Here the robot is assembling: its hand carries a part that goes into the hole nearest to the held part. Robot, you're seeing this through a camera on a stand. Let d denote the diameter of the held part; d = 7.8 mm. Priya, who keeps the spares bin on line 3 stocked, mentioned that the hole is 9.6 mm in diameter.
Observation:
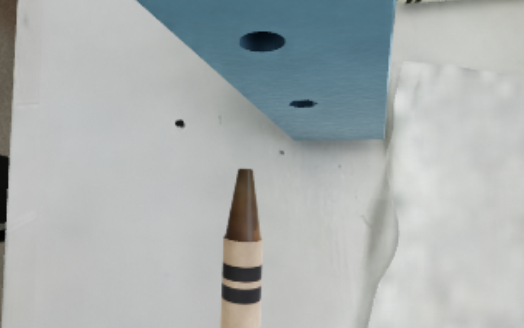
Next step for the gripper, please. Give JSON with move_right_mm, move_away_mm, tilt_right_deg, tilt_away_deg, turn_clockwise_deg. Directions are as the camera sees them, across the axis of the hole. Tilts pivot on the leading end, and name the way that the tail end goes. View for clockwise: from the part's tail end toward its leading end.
{"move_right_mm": 2.2, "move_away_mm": -0.5, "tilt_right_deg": 0, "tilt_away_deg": -7, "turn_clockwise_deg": 0}
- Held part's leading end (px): (245, 168)
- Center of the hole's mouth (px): (261, 42)
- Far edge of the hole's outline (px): (260, 52)
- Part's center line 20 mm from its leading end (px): (242, 270)
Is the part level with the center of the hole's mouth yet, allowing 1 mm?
No
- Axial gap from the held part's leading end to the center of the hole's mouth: 26 mm
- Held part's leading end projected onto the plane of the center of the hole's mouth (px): (250, 43)
